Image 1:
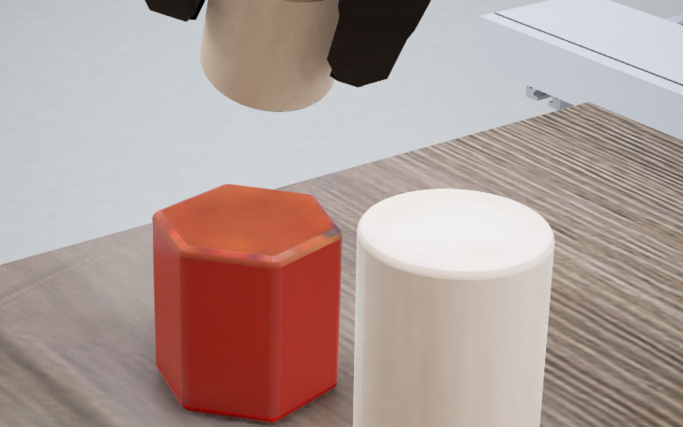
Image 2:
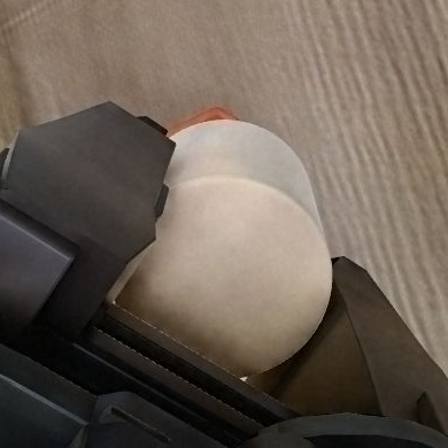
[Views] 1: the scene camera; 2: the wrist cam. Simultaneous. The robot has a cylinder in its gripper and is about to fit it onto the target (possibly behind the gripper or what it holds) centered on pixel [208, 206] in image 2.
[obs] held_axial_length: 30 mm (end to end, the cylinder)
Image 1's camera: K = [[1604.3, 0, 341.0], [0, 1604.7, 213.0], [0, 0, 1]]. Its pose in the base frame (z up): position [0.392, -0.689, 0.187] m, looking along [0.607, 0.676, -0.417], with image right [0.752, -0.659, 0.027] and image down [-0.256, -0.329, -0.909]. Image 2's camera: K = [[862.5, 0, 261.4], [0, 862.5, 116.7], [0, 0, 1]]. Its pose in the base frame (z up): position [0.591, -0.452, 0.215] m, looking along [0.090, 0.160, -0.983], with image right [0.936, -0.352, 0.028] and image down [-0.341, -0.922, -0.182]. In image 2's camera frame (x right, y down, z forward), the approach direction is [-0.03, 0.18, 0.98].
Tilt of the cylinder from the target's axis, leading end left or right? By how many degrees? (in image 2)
1 degree left

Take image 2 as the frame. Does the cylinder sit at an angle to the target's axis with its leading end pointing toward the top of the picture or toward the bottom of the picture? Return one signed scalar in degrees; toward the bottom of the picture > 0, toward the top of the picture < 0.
-24

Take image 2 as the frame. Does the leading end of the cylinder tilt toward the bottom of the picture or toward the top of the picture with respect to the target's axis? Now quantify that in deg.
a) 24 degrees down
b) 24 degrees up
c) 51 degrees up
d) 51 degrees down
b

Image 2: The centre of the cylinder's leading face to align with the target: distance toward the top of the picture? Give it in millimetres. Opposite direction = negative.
3

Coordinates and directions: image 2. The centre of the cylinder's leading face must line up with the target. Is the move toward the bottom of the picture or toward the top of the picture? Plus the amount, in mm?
3 mm up
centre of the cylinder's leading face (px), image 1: [267, 65]
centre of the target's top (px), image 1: [246, 218]
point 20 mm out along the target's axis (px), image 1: [246, 134]
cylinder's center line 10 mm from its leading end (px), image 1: [275, 29]
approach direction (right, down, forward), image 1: [-0.03, 0.91, 0.42]
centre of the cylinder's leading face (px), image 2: [224, 204]
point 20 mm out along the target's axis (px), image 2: [204, 197]
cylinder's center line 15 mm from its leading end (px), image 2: [224, 239]
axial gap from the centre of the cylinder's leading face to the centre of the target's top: 36 mm
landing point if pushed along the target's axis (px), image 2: [226, 219]
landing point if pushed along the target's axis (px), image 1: [266, 221]
